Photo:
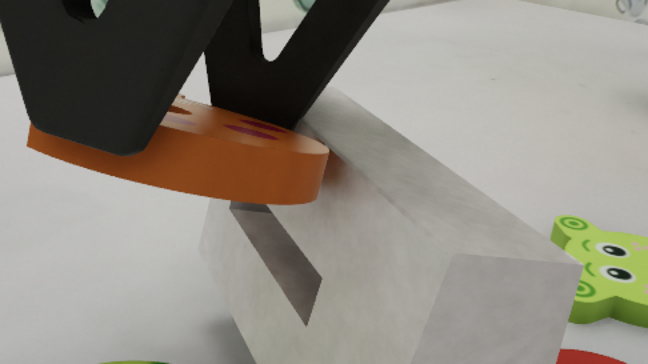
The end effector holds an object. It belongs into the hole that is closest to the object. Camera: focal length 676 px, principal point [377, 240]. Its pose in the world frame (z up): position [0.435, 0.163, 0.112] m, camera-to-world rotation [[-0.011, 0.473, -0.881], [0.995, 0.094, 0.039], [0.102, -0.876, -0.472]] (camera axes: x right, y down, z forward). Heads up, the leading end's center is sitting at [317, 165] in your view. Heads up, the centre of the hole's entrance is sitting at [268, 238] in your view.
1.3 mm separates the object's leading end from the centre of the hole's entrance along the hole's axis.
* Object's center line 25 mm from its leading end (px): [173, 133]
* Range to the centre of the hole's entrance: 14.0 cm
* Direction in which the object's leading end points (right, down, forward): [0.89, 0.16, 0.43]
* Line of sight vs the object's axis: 71°
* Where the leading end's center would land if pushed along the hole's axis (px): [323, 166]
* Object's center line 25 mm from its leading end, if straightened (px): [175, 143]
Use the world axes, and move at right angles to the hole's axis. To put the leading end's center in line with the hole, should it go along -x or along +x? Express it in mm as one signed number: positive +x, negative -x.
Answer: -10
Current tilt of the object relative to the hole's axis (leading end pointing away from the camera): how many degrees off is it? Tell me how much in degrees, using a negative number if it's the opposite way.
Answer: -7
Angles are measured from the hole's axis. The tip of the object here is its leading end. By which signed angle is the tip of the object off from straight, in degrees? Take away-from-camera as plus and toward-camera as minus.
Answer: -7°
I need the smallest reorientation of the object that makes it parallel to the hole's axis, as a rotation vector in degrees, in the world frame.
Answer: [0, 2, 8]
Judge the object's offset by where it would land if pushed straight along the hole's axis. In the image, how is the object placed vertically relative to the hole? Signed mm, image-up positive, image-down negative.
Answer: +15 mm
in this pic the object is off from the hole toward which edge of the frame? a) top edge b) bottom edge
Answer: a
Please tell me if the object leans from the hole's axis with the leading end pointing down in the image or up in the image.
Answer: Down
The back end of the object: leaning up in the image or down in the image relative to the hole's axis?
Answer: Up
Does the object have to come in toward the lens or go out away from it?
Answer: out
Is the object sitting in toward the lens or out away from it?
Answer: in
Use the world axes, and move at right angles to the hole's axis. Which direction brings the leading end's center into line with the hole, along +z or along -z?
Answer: -z
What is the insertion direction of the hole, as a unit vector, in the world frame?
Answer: [-0.44, 0.87, -0.24]
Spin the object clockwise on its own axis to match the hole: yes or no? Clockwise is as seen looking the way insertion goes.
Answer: Yes
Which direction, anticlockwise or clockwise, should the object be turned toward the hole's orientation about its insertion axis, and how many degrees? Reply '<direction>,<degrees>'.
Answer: clockwise,9
